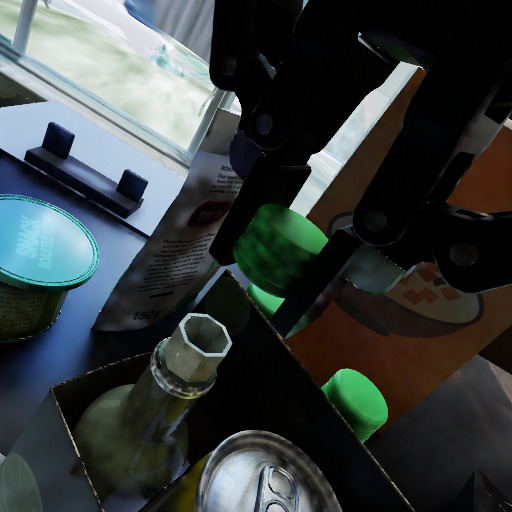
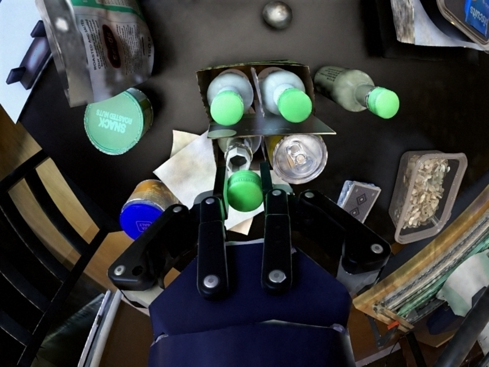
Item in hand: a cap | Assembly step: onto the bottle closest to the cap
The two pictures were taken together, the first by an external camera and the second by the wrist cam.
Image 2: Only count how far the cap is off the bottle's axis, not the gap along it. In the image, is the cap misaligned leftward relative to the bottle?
No

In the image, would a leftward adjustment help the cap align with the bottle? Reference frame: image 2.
Yes

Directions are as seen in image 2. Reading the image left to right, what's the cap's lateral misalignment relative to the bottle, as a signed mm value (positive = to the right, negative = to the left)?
+5.3 mm
